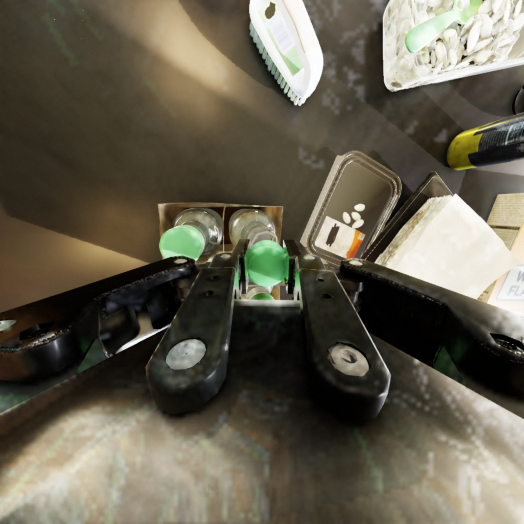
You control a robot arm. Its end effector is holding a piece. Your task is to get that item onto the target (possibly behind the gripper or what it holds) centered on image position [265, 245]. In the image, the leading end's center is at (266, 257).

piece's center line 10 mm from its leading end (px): (266, 263)
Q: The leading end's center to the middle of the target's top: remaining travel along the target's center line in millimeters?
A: Can't tell exactly from this far: roughly 0 to 11 mm. A closer look would help.
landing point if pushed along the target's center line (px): (265, 256)
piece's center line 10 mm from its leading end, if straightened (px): (269, 261)
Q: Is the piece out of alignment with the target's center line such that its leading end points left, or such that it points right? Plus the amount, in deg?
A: 11° right
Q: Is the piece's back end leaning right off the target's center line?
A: no
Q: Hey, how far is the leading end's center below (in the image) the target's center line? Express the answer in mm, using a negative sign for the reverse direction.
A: 8
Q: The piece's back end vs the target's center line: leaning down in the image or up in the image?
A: down
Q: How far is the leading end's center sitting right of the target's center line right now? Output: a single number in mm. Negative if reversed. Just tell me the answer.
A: 0
